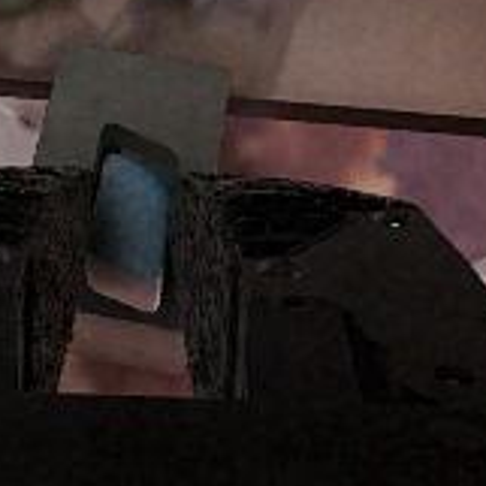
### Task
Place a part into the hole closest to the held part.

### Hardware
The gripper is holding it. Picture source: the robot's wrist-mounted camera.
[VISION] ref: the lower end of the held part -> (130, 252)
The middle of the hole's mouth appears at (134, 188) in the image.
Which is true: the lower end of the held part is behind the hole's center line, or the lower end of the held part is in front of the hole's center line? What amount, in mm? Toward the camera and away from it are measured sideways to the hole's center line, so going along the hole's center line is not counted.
in front, 14.1 mm

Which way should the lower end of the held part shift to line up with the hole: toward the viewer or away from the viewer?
away
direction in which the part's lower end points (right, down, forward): [-0.03, 0.59, 0.81]
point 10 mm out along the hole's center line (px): (135, 166)
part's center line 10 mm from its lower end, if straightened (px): (131, 231)
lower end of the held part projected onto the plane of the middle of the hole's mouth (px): (130, 263)
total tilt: 4.1°
